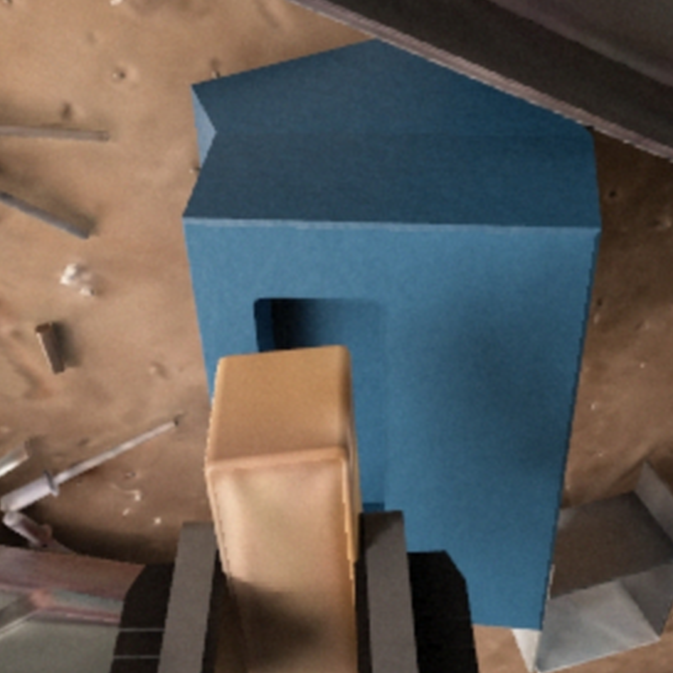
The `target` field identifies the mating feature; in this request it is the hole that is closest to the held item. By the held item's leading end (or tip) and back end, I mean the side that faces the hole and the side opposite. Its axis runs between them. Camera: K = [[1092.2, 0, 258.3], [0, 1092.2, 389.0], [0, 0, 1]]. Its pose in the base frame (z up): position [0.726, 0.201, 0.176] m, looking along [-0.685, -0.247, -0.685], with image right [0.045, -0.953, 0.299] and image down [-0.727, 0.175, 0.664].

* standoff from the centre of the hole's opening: 33.8 mm
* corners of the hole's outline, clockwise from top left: [251, 294], [382, 299], [385, 554], [279, 546]

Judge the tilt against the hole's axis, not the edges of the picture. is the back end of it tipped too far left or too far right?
right

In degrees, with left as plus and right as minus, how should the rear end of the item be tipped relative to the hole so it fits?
+6°
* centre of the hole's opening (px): [325, 437]
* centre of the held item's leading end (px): [303, 511]

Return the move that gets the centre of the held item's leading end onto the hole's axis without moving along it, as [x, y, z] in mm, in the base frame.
[-18.9, -0.3, 0.1]
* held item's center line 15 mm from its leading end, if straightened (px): [287, 596]

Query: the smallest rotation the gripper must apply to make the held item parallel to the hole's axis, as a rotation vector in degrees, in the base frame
[-7, -4, 2]

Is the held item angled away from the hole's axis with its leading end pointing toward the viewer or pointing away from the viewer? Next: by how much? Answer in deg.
5° away

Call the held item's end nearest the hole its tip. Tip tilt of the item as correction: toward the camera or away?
As correction, the tip should be tilted 5° toward the camera.
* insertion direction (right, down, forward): [0.17, -0.67, 0.72]

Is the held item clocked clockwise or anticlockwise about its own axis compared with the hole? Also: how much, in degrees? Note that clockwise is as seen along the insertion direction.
2° anticlockwise

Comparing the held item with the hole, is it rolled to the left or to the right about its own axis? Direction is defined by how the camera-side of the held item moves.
left

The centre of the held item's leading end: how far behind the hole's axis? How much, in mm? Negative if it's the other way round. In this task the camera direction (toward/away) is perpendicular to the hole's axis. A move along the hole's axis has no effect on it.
-18.8
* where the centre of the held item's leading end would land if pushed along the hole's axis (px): [332, 358]

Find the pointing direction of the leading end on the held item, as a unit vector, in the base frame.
[-0.08, -0.35, -0.93]
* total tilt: 8°
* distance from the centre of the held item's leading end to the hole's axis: 18.9 mm
